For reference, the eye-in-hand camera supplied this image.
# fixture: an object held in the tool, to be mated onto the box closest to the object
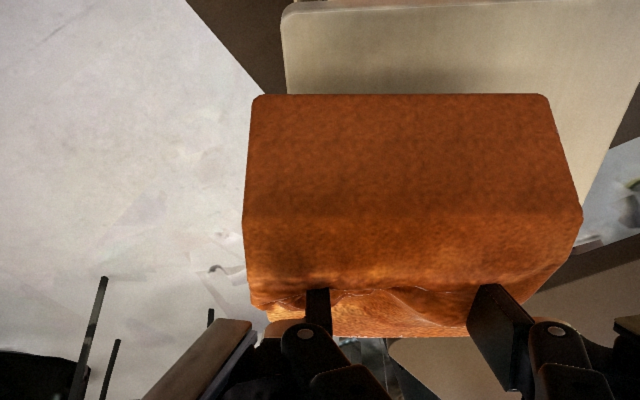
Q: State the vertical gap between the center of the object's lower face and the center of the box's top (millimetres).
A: 17.4 mm
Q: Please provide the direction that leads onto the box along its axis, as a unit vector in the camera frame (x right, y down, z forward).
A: [0.00, -0.69, 0.72]
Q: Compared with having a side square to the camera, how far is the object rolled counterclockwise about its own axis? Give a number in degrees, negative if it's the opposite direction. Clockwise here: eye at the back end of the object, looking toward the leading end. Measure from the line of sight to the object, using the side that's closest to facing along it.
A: -10
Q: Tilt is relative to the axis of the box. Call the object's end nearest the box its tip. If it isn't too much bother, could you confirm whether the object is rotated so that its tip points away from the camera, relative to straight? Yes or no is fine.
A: No
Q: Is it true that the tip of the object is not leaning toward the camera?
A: No
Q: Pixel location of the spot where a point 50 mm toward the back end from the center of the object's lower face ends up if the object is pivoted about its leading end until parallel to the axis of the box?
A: (393, 264)
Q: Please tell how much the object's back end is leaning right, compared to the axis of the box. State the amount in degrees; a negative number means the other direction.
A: -4
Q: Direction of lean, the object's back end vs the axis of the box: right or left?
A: left
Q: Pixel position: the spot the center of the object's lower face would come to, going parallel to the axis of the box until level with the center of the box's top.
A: (376, 150)
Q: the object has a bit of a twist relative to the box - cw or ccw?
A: cw
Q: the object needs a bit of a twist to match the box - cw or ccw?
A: ccw
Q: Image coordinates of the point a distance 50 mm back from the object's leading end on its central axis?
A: (390, 283)
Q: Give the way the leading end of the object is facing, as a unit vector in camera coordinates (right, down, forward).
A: [-0.01, -0.87, 0.49]
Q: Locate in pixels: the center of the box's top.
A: (449, 163)
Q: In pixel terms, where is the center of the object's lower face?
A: (380, 174)
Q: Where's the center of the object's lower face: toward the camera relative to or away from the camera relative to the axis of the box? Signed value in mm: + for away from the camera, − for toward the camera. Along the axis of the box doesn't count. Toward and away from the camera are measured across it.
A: -18.1
